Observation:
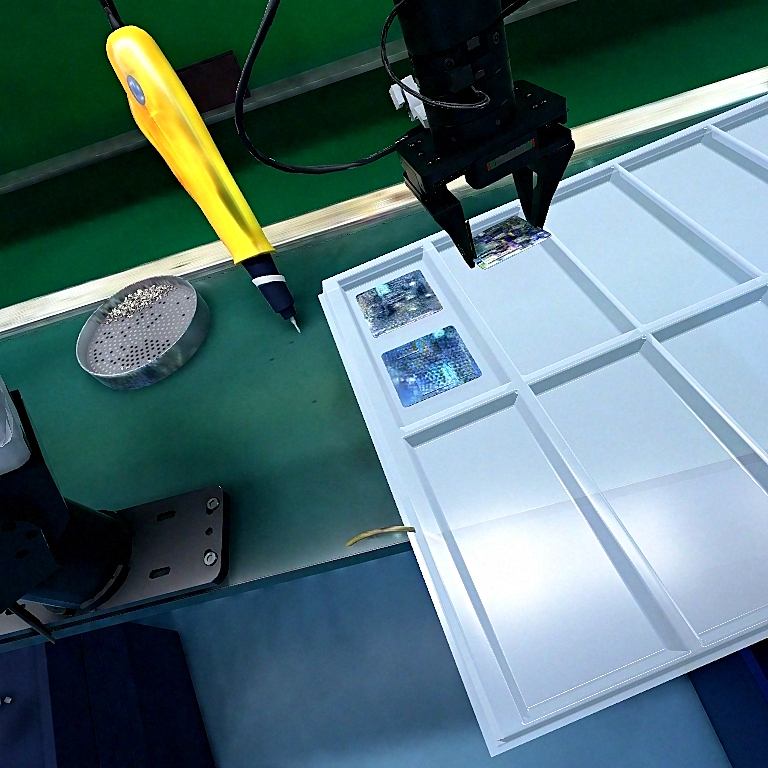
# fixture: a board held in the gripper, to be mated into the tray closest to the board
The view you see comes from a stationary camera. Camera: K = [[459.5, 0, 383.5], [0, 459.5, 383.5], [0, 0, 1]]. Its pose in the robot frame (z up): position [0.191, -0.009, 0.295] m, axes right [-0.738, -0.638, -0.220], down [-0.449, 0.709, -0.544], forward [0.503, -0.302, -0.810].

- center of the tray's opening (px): (520, 278)
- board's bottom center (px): (500, 241)
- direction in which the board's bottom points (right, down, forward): [0.40, 0.72, 0.56]
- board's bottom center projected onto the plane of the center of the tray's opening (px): (501, 260)
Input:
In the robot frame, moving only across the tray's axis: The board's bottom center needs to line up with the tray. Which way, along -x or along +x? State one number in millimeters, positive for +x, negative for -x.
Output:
-25.8
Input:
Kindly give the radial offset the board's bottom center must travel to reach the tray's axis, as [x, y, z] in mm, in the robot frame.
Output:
[-25.8, 11.2, 0.0]
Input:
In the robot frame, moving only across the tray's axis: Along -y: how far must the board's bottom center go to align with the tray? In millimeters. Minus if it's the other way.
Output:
-11.2
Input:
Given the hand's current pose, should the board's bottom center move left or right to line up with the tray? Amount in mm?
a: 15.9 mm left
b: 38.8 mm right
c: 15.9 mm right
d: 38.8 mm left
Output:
c
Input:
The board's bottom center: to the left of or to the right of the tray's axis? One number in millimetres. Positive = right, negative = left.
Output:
-15.9
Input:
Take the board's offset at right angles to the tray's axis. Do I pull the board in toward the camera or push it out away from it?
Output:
Pull it in toward the camera, 23.2 mm.
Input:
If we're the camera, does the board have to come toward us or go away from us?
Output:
toward us
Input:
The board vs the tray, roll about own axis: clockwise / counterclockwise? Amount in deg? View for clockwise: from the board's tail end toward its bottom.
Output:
1 deg clockwise
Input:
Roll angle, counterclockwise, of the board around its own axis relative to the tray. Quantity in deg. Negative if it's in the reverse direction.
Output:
-1
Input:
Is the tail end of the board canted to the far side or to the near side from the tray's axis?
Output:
far side
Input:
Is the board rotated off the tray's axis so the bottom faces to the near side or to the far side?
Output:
near side
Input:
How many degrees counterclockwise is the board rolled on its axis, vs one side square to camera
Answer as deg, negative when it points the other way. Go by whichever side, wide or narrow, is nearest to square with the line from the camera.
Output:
+18
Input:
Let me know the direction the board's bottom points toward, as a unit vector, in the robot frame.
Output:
[-0.34, 0.09, -0.94]
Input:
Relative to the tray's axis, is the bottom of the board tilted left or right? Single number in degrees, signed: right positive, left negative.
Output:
+14
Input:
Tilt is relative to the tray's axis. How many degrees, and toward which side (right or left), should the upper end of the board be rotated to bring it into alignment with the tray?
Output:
14° to the right
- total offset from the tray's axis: 28.1 mm
